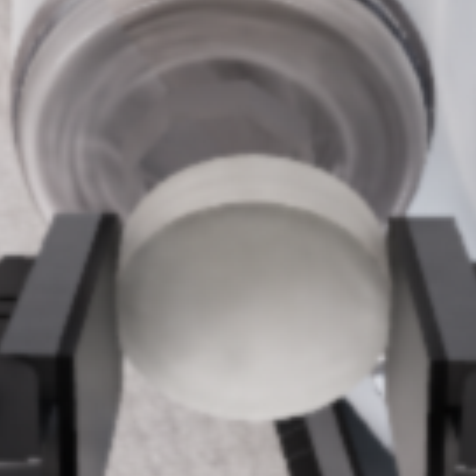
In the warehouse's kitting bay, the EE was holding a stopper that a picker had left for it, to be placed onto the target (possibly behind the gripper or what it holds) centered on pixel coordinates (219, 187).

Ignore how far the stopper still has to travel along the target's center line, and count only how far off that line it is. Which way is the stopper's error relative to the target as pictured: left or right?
Right
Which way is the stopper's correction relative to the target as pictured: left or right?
Left
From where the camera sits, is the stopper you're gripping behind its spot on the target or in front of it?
In front
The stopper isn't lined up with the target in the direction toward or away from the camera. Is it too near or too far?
Too near
